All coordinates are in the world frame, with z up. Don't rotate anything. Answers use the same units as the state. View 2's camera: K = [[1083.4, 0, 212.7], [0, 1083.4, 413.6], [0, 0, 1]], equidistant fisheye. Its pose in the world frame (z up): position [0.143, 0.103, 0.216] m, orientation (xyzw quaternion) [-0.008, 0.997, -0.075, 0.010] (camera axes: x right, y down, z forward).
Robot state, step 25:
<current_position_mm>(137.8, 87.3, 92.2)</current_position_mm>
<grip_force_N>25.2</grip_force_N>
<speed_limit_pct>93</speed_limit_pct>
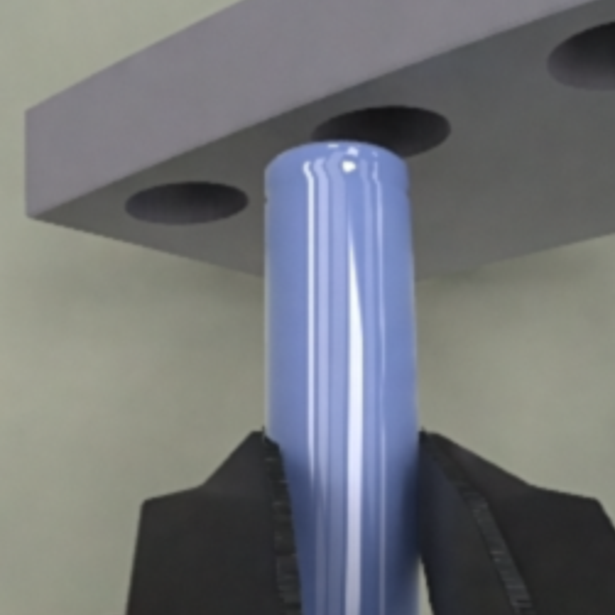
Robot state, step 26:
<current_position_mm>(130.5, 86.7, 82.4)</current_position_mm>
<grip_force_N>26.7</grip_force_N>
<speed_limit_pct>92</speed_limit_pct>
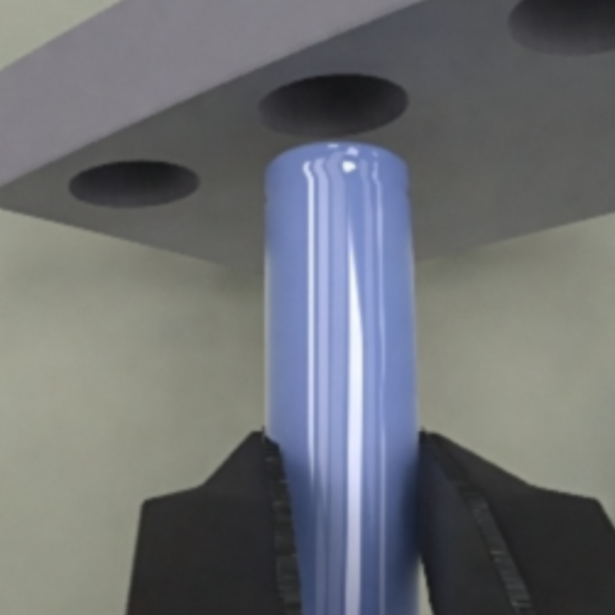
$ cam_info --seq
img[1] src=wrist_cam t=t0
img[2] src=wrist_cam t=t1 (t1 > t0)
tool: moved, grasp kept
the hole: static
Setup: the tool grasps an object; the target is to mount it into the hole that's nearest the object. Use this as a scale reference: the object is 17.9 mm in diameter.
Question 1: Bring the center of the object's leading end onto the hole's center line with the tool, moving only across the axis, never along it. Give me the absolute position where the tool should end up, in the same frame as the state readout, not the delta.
(130.2, 86.7, 82.8)
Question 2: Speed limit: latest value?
92%
